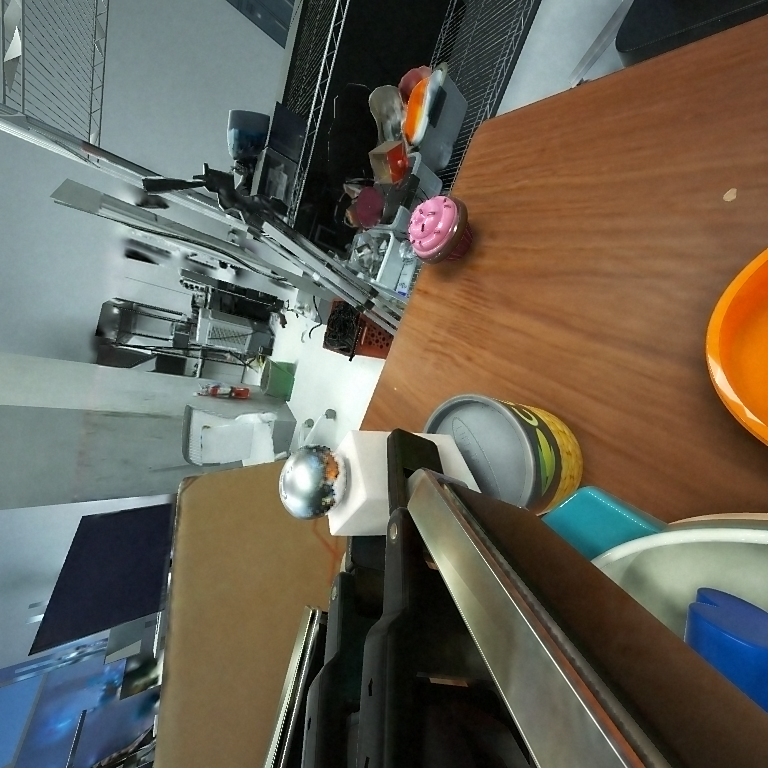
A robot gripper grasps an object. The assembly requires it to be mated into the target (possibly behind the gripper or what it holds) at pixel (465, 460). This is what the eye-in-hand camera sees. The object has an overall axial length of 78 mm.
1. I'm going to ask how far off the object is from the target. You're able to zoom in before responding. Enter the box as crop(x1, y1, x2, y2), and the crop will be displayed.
crop(220, 300, 590, 670)
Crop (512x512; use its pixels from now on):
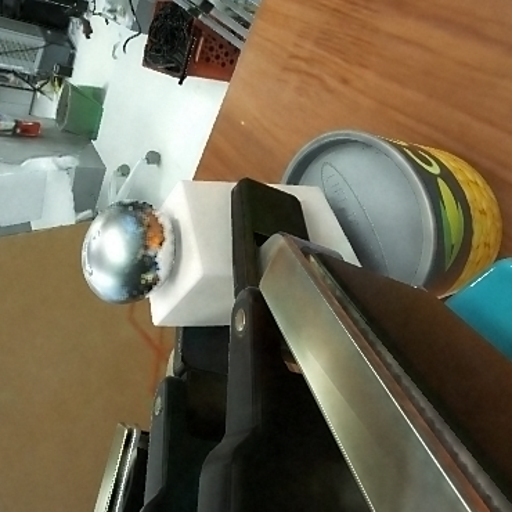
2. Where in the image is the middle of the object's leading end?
[310, 255]
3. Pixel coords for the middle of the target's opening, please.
[339, 221]
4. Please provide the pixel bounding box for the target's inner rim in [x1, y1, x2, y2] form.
[280, 138, 421, 312]
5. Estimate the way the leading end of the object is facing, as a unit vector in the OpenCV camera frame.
[0.83, 0.21, 0.52]
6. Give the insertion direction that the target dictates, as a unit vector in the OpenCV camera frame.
[0.80, 0.13, 0.59]
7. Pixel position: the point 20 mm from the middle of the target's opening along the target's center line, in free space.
[301, 223]
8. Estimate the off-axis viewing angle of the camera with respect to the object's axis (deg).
45
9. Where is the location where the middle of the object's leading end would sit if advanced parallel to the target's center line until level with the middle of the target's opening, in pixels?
[325, 253]
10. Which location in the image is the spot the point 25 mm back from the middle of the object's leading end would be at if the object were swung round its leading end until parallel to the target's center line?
[257, 261]
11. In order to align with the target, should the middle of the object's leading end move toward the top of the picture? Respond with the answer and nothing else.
yes
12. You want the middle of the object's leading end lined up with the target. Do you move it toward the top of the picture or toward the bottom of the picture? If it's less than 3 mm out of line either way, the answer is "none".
up
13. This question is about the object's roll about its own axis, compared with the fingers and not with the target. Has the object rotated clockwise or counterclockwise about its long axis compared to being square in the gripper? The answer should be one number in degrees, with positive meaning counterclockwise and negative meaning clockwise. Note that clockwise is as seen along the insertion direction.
-3
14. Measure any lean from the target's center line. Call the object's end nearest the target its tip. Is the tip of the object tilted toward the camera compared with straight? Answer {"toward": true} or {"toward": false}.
{"toward": true}
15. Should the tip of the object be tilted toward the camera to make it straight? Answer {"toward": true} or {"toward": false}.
{"toward": false}
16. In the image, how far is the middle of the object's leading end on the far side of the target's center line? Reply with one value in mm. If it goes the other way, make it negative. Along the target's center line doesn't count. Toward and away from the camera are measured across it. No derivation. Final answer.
+8.4
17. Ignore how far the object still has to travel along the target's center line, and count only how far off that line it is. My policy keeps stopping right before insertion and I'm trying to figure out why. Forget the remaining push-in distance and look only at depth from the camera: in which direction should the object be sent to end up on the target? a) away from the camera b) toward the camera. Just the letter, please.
b
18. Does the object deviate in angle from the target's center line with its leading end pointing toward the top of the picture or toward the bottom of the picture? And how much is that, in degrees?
6 degrees down
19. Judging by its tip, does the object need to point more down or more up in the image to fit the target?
up
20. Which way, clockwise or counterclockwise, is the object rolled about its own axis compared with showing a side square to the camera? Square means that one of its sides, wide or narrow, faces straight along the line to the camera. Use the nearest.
counterclockwise
